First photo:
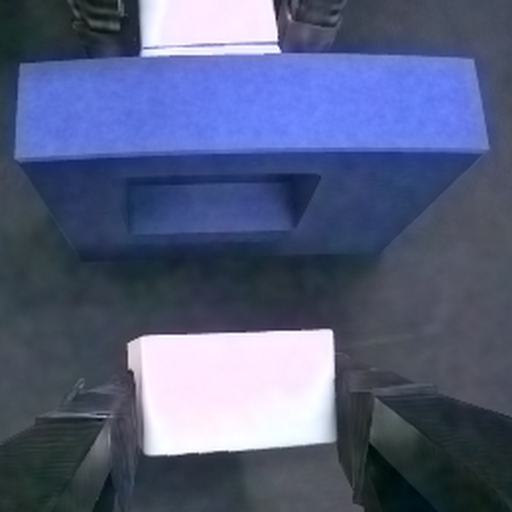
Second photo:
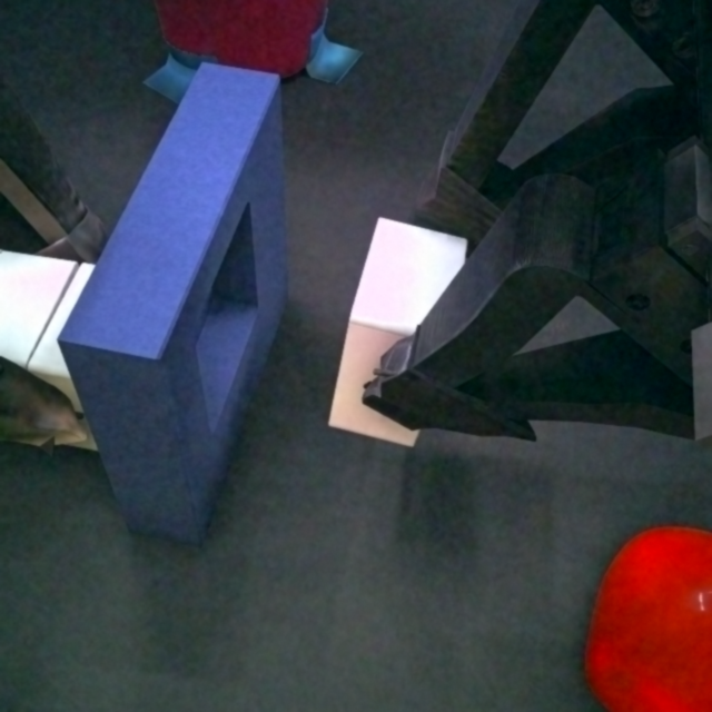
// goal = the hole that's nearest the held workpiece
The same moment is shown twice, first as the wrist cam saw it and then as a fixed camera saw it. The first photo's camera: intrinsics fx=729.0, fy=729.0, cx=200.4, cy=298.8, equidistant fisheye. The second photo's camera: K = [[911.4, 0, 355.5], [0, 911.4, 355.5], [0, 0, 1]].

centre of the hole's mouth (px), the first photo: [214, 206]
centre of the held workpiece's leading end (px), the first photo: [221, 336]
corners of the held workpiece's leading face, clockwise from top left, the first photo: [126, 342], [139, 335], [337, 328], [283, 337]
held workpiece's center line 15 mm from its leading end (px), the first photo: [224, 409]
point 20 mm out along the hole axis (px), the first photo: [218, 294]
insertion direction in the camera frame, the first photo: [-0.04, -0.98, 0.17]
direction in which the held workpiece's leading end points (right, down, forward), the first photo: [-0.04, -1.00, 0.09]
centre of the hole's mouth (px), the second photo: [230, 319]
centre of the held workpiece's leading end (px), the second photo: [353, 321]
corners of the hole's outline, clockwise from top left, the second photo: [249, 195], [258, 310], [211, 439], [192, 331]
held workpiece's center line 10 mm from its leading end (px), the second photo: [395, 331]
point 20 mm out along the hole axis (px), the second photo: [309, 335]
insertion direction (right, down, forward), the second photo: [-0.98, -0.19, 0.10]
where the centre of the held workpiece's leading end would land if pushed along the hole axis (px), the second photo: [227, 297]
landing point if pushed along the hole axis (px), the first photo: [215, 195]

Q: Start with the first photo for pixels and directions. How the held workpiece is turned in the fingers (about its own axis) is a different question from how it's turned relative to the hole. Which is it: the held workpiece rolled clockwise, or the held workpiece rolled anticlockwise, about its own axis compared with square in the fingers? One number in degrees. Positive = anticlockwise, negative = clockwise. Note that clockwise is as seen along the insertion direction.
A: -9

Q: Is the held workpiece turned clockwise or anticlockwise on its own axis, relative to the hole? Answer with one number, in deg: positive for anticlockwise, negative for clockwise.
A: -8

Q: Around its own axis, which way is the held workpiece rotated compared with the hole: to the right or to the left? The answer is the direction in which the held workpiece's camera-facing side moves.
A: right

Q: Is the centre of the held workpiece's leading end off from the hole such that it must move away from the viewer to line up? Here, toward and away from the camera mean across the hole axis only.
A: yes

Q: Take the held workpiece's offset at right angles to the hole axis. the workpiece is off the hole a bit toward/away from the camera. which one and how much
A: toward, 8.6 mm

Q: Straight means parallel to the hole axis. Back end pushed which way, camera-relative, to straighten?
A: Toward the camera.

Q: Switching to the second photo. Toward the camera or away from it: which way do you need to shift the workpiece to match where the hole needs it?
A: Away

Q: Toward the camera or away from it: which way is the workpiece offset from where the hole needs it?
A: Toward

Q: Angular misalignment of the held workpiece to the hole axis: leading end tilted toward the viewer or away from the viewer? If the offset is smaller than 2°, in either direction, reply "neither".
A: toward
